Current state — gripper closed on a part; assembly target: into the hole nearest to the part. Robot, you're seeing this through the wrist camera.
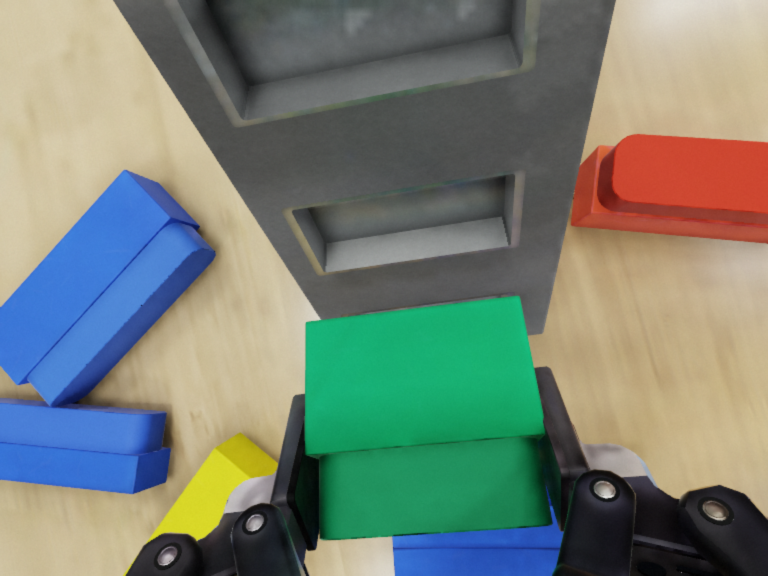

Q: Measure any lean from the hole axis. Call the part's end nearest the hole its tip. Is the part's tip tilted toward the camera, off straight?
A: Yes.
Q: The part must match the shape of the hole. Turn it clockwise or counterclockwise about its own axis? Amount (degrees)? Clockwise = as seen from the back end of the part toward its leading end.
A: Counterclockwise, 1°
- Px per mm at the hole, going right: 3.1
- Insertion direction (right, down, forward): [-0.05, -0.85, 0.52]
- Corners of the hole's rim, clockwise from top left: (290, 210), (515, 173), (510, 245), (324, 272)
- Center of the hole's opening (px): (408, 229)
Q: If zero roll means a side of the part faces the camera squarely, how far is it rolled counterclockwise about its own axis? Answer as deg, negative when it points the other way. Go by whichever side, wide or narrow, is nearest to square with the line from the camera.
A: +4
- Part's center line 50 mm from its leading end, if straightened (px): (430, 496)
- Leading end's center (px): (415, 326)
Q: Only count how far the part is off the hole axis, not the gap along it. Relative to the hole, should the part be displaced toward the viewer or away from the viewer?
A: Toward the viewer
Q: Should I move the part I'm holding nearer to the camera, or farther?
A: I should move it nearer.
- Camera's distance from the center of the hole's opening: 16.0 cm
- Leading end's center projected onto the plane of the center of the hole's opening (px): (408, 251)
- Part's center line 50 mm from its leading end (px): (431, 498)
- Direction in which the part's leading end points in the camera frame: [-0.06, -0.90, 0.42]
